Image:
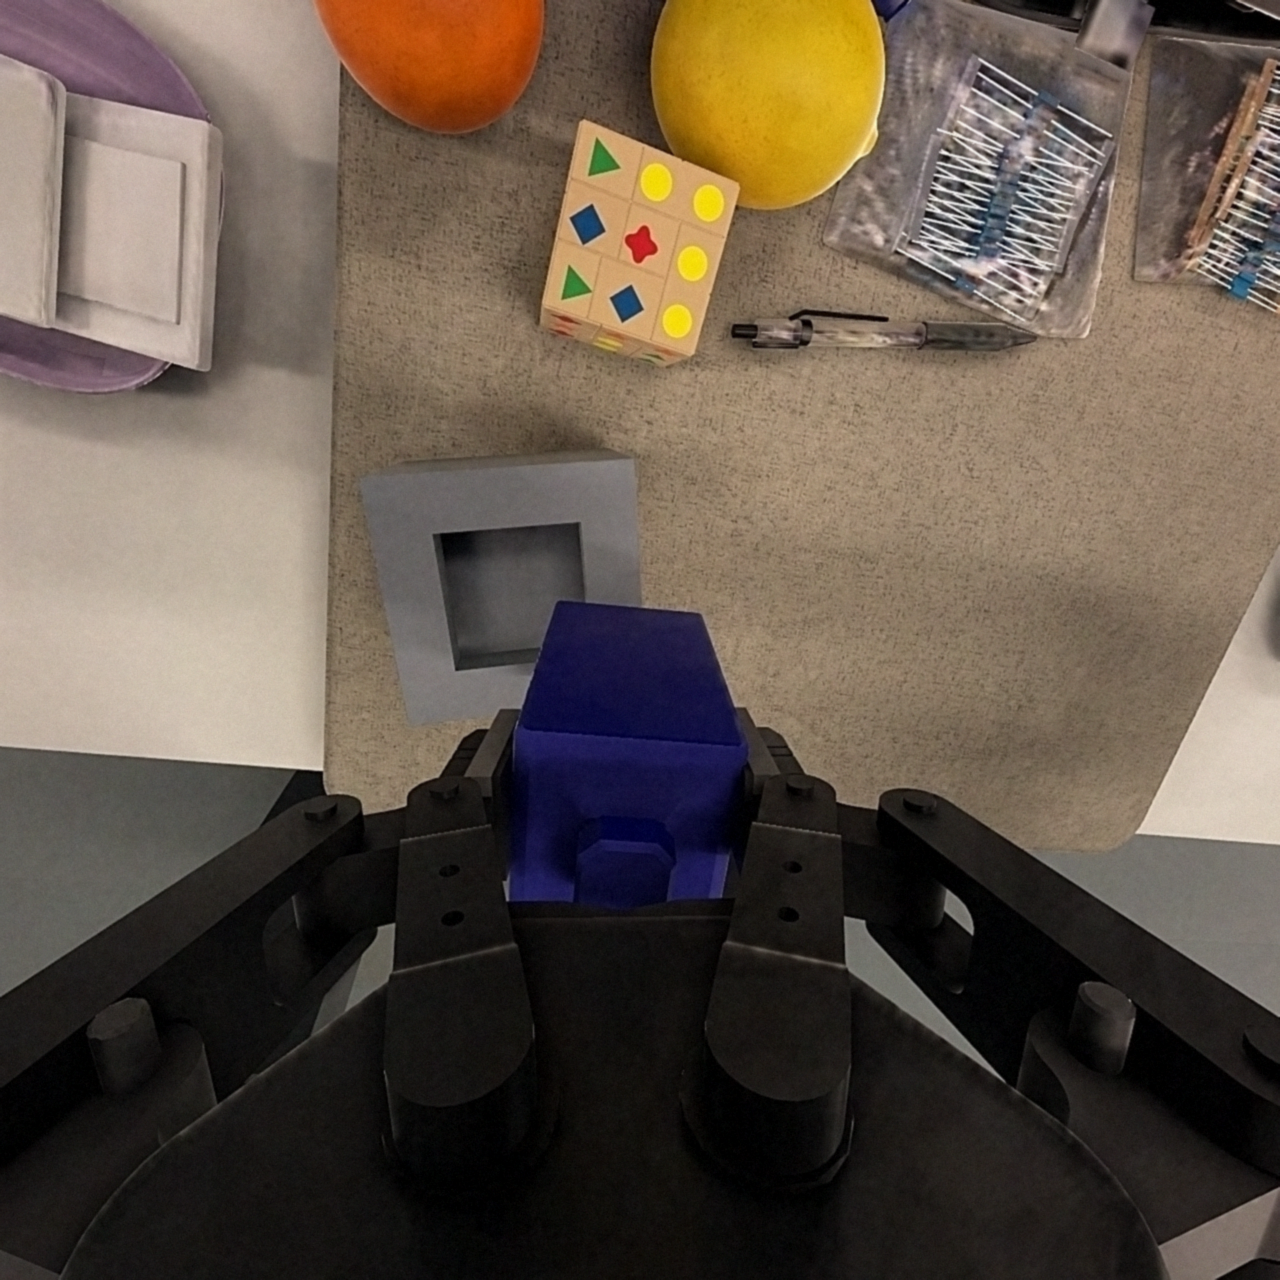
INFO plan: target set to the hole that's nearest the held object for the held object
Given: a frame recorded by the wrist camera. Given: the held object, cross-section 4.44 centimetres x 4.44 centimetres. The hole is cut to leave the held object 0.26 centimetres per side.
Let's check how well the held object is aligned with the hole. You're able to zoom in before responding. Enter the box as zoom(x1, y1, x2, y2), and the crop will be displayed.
zoom(200, 290, 890, 980)
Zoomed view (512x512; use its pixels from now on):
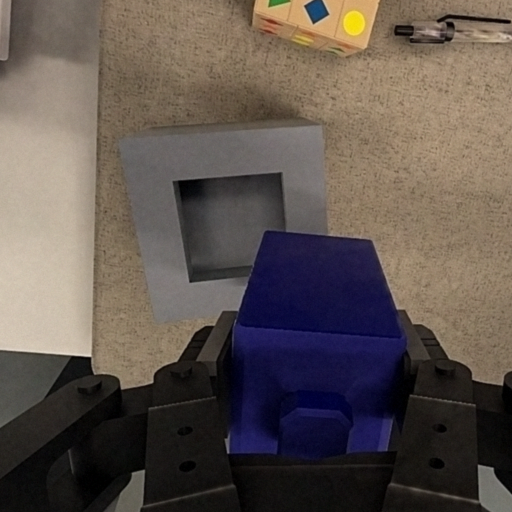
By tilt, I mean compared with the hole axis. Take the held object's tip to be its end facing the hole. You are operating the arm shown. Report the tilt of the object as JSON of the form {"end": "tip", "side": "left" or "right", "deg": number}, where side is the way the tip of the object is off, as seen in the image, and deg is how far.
{"end": "tip", "side": "right", "deg": 8}
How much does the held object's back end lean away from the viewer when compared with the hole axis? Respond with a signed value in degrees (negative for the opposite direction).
1
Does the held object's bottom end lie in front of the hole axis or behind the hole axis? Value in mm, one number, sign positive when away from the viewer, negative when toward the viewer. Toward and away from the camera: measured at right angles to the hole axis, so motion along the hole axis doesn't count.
20
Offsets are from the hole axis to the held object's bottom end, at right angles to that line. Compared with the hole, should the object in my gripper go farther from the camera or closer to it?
It should go closer to the camera.
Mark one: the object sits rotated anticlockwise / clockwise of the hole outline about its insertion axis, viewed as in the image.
clockwise
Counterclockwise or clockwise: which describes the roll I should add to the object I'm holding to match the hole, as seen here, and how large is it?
Counterclockwise, 9°.
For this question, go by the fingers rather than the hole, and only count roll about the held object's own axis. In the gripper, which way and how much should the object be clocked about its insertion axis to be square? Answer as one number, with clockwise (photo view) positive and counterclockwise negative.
-6°
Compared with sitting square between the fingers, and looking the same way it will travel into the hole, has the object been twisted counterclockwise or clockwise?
clockwise
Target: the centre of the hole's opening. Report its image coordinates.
(235, 228)
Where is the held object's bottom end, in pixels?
(314, 284)
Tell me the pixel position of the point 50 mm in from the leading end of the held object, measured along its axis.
(313, 347)
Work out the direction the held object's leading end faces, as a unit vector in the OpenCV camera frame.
[-0.02, -0.36, 0.93]
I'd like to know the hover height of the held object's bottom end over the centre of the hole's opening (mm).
35 mm
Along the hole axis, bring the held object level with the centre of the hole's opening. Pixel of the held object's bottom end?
(304, 257)
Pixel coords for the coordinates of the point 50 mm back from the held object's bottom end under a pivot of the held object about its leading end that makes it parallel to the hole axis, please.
(335, 342)
